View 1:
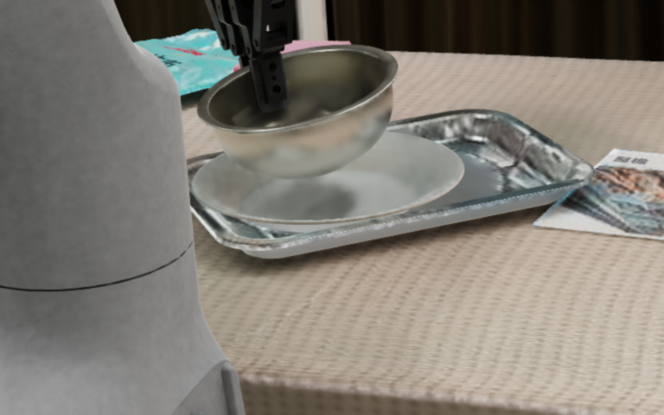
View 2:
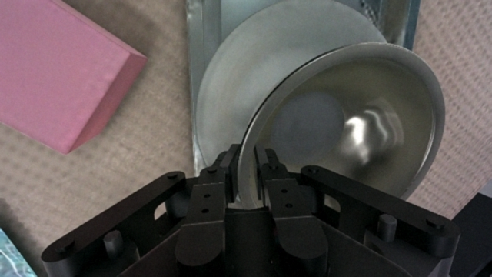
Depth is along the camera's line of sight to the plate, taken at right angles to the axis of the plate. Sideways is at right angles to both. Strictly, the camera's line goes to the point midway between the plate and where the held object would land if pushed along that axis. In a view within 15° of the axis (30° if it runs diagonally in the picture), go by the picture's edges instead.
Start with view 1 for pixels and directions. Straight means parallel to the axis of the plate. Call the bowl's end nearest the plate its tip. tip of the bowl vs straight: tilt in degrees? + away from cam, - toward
+4°

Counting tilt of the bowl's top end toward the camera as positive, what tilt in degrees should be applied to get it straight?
-4°

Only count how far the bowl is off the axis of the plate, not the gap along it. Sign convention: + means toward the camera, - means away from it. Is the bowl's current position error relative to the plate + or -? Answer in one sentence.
The error is -.

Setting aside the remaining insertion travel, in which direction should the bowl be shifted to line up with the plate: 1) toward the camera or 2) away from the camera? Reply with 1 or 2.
1

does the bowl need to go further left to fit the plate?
no

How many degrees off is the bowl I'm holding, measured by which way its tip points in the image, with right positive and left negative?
9°
